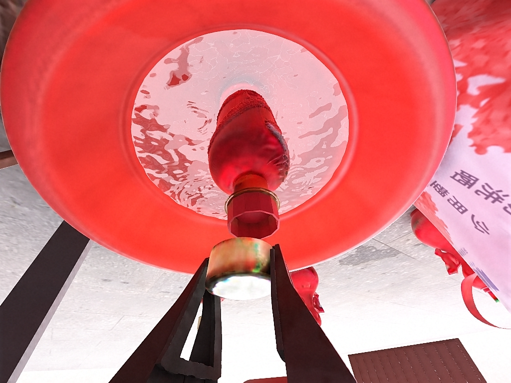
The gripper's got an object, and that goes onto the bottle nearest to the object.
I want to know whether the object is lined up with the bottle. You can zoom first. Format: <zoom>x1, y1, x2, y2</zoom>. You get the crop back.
<zoom>180, 170, 310, 300</zoom>
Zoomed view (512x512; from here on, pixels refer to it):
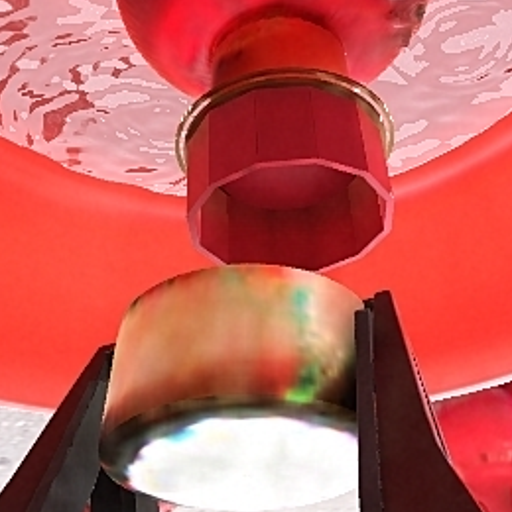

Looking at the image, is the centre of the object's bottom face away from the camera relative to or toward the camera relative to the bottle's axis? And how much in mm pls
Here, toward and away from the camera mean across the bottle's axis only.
Away, 6.4 mm

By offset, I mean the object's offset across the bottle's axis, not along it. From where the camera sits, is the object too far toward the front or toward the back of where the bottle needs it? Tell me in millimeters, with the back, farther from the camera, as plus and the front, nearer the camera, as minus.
+6.4 mm

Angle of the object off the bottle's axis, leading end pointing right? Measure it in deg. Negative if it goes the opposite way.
2

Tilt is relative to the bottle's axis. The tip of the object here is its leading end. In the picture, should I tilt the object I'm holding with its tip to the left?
Yes

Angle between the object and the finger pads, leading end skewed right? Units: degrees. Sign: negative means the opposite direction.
0

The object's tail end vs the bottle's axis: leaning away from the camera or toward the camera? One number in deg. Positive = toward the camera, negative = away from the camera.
3
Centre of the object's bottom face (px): [247, 333]
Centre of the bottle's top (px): [291, 224]
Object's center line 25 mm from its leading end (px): [247, 479]
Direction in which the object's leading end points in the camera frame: [-0.05, -0.68, 0.73]
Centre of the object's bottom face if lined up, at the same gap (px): [298, 312]
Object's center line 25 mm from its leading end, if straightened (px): [252, 481]
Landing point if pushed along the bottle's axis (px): [244, 245]
